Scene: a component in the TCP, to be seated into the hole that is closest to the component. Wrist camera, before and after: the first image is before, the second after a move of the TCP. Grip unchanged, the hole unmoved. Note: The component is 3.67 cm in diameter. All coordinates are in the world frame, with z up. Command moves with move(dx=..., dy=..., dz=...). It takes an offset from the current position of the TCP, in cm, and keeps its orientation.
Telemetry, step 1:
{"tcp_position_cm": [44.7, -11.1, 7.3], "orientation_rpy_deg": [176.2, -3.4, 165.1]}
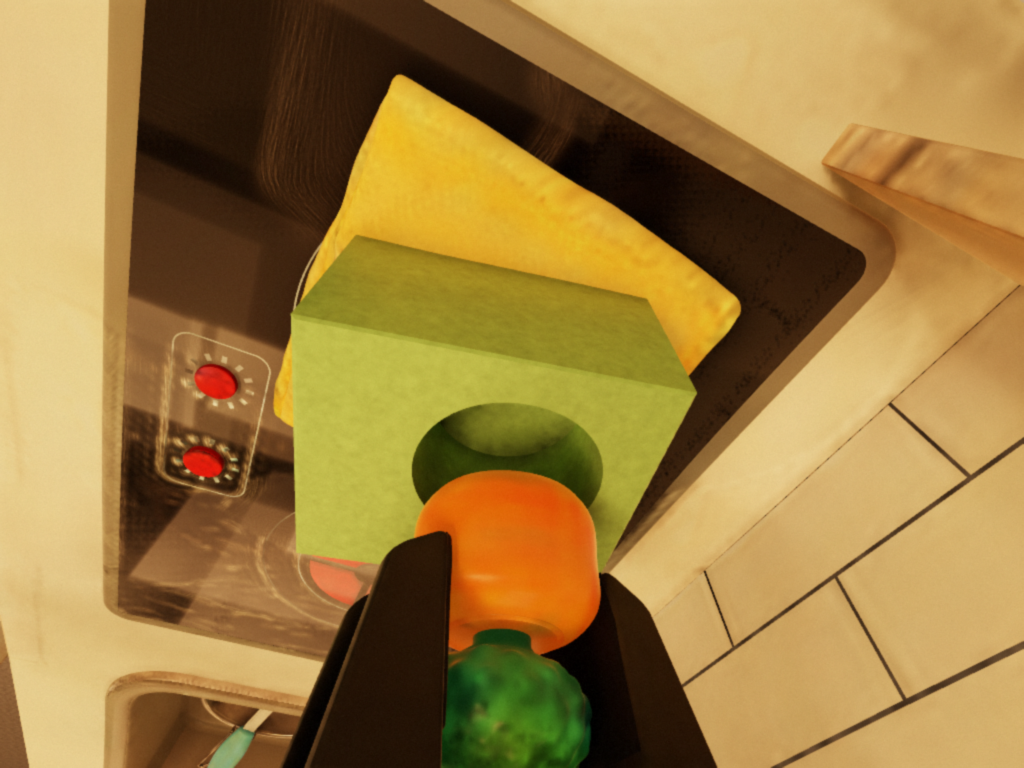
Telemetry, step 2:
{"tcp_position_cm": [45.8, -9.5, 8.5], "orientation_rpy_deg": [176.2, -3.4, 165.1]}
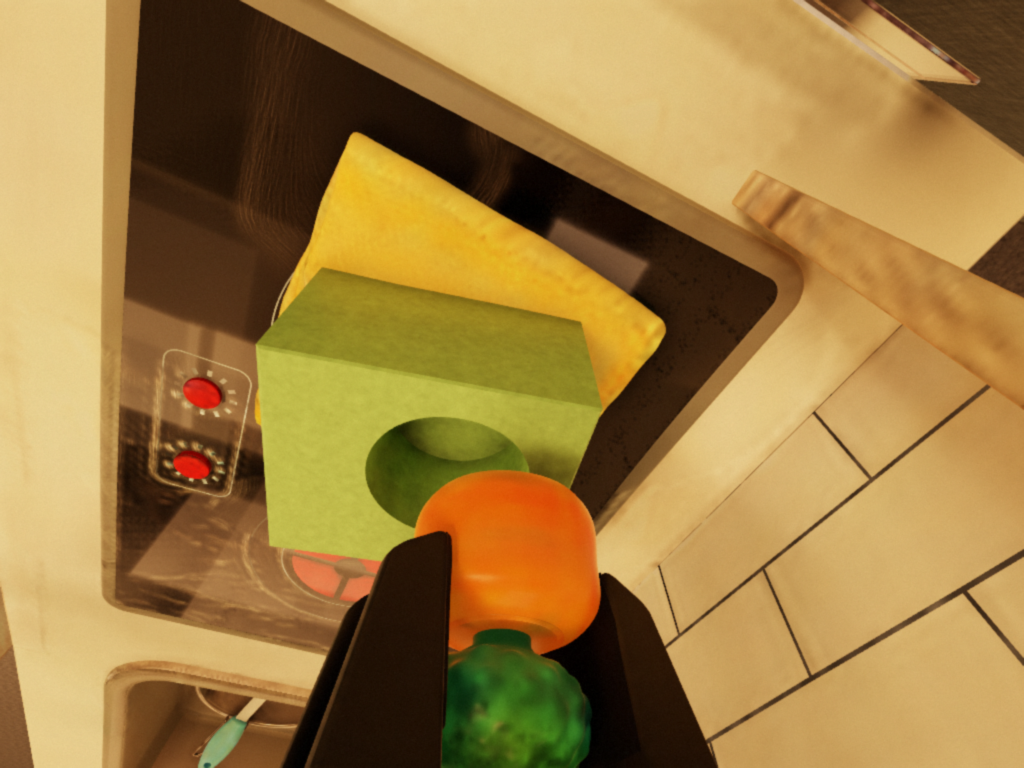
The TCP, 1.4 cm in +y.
move(dx=0.0, dy=1.4, dz=0.0)
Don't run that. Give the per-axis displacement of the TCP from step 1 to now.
[1.1, 1.6, 1.2]
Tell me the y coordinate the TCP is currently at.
-9.5 cm
